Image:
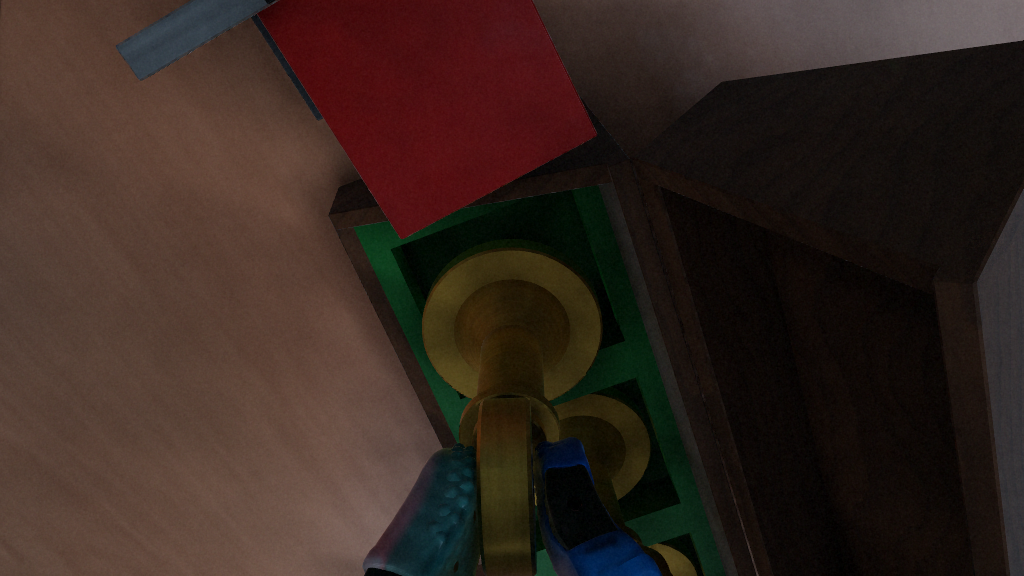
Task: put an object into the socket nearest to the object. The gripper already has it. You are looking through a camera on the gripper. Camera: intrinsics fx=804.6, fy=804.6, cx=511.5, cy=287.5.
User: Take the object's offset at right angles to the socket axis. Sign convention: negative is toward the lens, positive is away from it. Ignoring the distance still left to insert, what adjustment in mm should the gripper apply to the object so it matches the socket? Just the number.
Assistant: -2.5

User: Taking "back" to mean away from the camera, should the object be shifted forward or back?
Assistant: forward

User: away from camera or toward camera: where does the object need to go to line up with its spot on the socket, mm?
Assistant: toward camera, 2.5 mm

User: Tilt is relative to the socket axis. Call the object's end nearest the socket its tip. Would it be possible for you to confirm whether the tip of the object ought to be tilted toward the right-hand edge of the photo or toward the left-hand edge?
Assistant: It ought to be tilted toward the left-hand edge.

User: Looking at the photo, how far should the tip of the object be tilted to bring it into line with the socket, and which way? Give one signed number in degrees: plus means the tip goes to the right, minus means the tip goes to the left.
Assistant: -5°

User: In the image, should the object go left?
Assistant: No

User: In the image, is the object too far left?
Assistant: Yes
